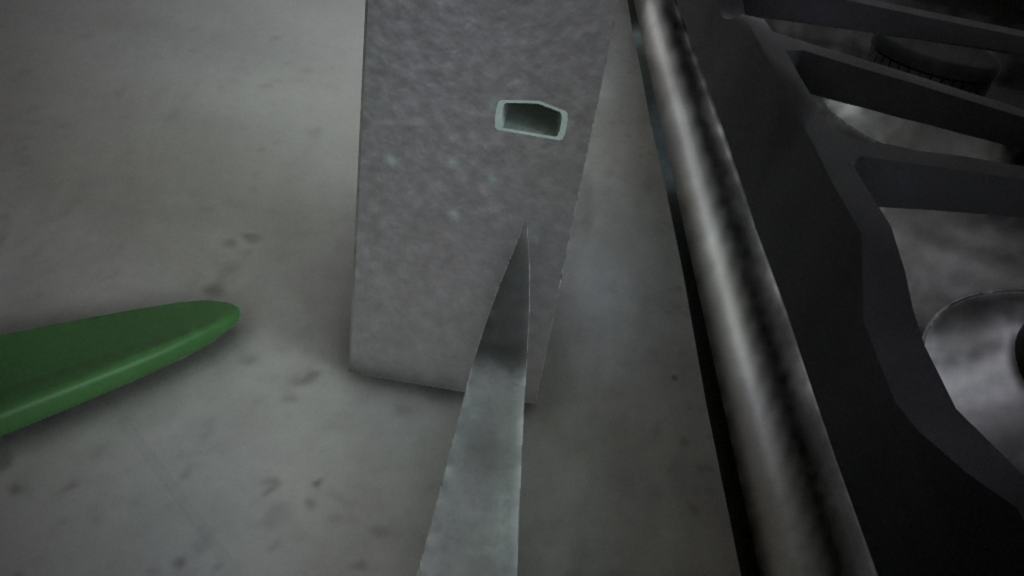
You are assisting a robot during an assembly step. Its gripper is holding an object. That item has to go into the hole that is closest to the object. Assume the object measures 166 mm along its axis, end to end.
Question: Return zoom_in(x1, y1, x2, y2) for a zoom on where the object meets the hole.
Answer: zoom_in(350, 60, 710, 420)
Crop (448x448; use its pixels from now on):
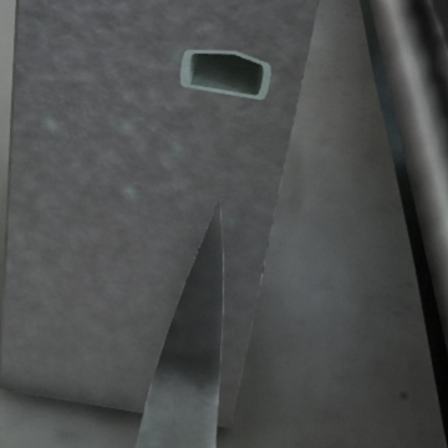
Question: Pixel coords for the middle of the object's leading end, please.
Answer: [218, 203]
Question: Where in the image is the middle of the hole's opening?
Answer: [225, 71]
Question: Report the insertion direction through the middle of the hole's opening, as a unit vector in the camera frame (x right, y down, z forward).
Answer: [0.09, -0.55, 0.83]
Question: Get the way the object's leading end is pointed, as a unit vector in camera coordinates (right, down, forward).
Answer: [0.09, -0.57, 0.82]
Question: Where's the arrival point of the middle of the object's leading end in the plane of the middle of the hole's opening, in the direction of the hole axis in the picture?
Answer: [232, 118]
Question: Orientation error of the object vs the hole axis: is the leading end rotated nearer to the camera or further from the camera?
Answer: Nearer
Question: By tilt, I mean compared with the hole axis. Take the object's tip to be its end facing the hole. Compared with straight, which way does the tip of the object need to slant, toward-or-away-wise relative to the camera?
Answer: Away from the camera
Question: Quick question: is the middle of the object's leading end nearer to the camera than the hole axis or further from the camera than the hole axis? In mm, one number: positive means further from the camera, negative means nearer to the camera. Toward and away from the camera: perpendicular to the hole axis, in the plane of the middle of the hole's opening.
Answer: 6
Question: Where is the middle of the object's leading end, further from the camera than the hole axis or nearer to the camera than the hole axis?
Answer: Further
